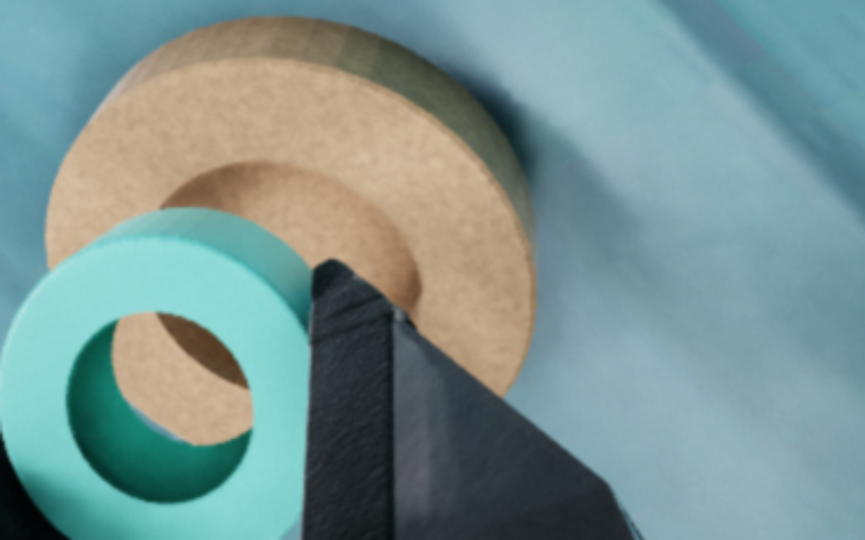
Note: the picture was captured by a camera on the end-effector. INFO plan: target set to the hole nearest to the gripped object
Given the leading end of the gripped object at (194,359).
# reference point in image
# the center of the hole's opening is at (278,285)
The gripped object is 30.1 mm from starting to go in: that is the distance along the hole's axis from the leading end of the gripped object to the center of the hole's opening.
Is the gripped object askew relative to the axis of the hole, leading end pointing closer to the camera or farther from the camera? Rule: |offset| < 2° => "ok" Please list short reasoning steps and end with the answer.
If it were straight, the gripped object would be seen about 42° from end-on
It's seen about 22° from end-on
Its tail end leans 42 - 22 = 20° closer to the camera, so its leading end points farther from the camera
Final answer: Farther
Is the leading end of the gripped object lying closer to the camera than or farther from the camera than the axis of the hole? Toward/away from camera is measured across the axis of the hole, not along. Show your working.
Leading end at (194,359), hole at (278,285)
Gap along the axis ≈ 30.1 mm
Pushed straight in, it lands at (242,238)
Its miss has a component of 30.5 px closer to the camera
Scale that way ≈ 4.99 px/mm
Offset = 30.5 / 4.99 = 6.1 mm
Final answer: Closer
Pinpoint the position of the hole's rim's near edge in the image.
(321,172)
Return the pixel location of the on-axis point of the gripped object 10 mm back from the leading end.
(176,383)
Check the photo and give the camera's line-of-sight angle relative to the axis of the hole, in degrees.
38
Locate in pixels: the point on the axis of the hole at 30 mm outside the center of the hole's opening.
(236,411)
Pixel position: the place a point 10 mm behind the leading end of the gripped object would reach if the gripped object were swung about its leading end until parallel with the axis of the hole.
(174,408)
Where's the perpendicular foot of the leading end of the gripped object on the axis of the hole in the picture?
(236,412)
